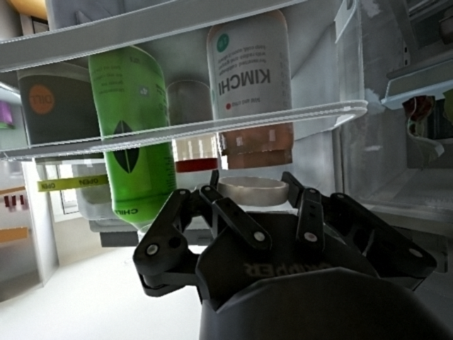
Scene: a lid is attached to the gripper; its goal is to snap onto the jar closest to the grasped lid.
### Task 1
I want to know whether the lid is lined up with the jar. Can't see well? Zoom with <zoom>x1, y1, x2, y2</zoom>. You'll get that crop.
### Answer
<zoom>190, 100, 320, 230</zoom>
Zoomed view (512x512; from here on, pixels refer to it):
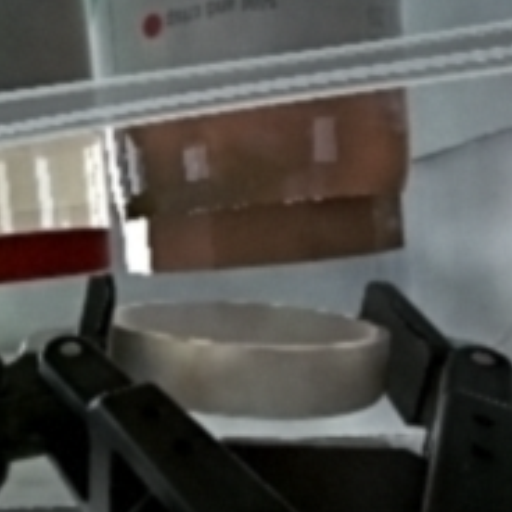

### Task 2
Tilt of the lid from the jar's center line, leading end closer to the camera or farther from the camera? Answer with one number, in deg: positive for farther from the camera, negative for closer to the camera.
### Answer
-1
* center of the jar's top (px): (259, 258)
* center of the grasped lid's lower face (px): (241, 318)
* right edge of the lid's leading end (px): (386, 327)
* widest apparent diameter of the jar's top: 274 px
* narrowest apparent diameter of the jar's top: 13 px
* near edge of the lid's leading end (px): (240, 346)
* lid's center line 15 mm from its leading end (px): (238, 373)
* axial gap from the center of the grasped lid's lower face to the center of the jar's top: 15.9 mm
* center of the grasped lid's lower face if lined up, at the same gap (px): (265, 320)
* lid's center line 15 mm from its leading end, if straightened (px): (246, 373)
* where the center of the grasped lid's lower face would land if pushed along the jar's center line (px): (236, 260)
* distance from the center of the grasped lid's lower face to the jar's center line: 8.9 mm
